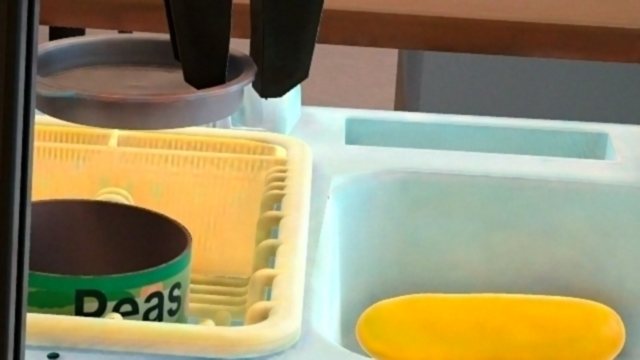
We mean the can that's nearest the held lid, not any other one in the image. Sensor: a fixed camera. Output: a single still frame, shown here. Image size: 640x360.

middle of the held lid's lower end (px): (136, 99)
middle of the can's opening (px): (78, 236)
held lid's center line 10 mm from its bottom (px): (137, 64)
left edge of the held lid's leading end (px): (28, 97)
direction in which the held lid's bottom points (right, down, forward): [-0.04, 0.95, 0.31]
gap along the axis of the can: 0.041 m
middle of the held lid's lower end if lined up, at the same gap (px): (82, 95)
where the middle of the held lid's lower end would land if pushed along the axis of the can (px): (130, 240)
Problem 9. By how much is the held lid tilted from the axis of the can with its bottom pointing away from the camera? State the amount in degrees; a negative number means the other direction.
0
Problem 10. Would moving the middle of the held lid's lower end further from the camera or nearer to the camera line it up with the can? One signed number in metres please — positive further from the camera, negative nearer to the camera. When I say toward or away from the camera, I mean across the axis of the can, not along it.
0.002
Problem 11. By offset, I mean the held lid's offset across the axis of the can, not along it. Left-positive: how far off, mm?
-15 mm
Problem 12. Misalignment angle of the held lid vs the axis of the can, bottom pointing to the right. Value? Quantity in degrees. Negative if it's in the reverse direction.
1
